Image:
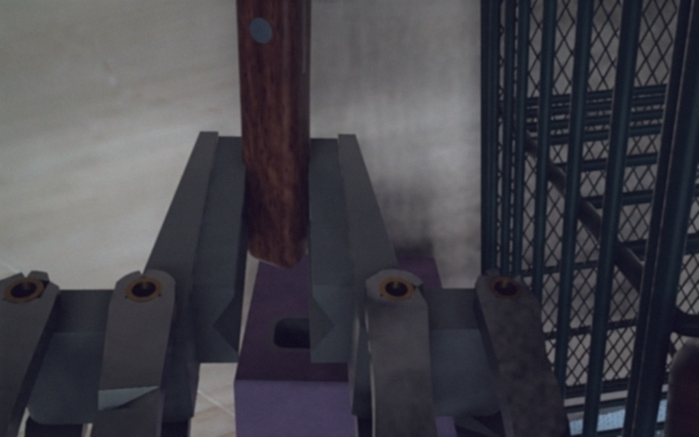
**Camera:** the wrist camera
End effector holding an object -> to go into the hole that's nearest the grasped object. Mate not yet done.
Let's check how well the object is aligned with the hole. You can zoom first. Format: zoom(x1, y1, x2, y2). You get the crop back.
zoom(90, 0, 490, 400)
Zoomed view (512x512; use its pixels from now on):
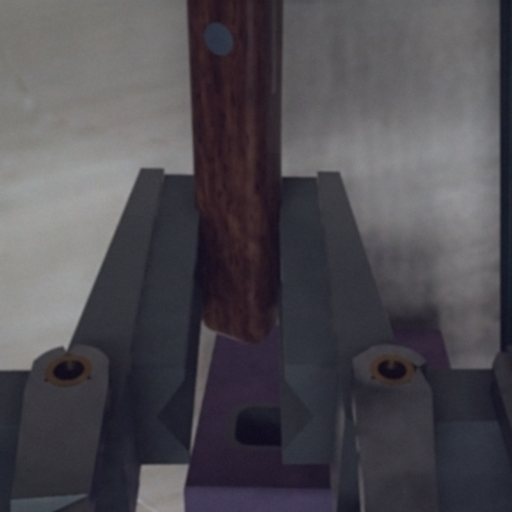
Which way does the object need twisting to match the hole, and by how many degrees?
Counterclockwise, 25.4°
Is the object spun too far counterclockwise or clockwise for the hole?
Clockwise
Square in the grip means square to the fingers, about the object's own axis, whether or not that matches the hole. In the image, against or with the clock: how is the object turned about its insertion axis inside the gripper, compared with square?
with the clock
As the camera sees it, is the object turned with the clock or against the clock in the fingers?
with
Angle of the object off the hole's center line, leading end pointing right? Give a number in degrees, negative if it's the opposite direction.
-0.1
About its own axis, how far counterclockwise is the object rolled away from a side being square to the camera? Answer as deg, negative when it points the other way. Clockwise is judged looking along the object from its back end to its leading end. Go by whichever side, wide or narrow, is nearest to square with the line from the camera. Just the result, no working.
-30.4
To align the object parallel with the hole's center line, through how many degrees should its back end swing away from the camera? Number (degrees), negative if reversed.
9.6
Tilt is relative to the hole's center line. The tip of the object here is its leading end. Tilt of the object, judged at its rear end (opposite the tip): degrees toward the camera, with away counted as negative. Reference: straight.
9.6°
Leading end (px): (239, 329)
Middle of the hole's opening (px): (277, 426)
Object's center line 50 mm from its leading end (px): (236, 101)
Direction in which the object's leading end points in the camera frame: [-0.05, 0.81, 0.58]
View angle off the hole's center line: 54.1 deg
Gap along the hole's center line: 24.5 mm
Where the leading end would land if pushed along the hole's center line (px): (240, 427)
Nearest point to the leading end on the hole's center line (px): (278, 328)
